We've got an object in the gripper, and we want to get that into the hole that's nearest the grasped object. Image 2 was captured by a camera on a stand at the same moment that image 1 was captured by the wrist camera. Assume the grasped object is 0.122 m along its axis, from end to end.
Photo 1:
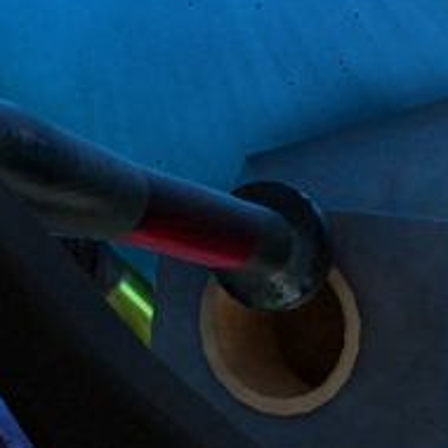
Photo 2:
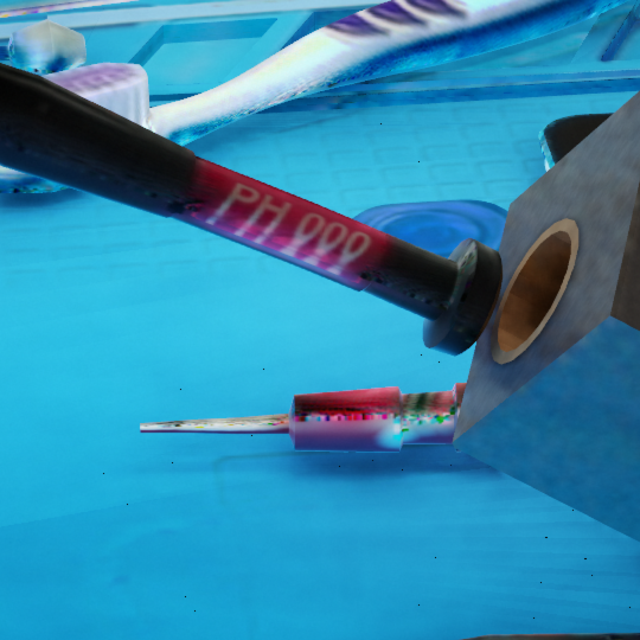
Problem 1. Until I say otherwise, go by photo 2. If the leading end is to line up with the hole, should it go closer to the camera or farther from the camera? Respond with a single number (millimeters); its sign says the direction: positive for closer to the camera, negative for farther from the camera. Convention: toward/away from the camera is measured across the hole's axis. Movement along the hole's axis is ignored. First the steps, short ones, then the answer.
Photo 2: leading end at (479, 305), hole at (533, 291)
Photo 1: leading end at (279, 248), hole at (277, 323)
Let g be the gap along the axis, d the offset away from photo 2's camera, and s the offset downward in photo 2
s ≈ 4.7 mm
In photo 2 it looks 5.1 mm out along the axis: 0.94 g + 0.33 d = 5.1
In photo 1 it looks -0.7 mm out along the axis: 0.35 g - 0.67 d + 0.66 s = -0.7
Solving: g = 2.9 mm, d = 7.2 mm
So: +7.2

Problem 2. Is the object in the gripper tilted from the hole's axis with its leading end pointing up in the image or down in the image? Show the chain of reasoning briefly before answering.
Leading end at (479, 305)
50 mm back along its center line: (118, 156)
If it were straight, that would be at (134, 123)
The difference has a component of 36.0 px down in the image
At about 8.23 px/mm, that's 36.0 / 8.23 = 4.4 mm
Its back end leans asin(4.4 / 50) = 5° that way, so its leading end points up in the image
So: Up

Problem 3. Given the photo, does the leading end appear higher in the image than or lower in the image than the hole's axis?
Lower
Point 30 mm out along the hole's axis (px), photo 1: (176, 321)
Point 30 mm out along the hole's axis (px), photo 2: (327, 181)
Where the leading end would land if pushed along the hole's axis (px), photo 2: (499, 315)
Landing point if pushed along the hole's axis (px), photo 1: (288, 249)
